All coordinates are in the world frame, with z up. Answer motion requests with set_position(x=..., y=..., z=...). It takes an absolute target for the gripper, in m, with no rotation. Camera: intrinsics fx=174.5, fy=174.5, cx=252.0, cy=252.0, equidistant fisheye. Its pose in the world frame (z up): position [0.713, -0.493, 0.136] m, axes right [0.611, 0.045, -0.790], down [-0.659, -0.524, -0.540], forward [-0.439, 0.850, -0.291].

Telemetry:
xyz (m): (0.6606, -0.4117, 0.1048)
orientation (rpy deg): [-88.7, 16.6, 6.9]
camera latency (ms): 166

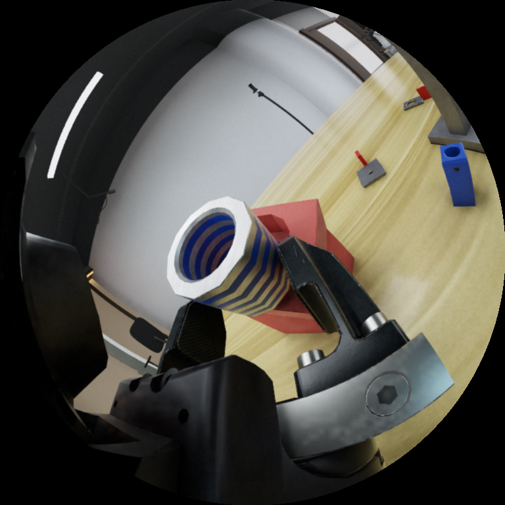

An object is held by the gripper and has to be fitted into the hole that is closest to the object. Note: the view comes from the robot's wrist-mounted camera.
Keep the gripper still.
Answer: set_position(x=0.6606, y=-0.4117, z=0.1048)
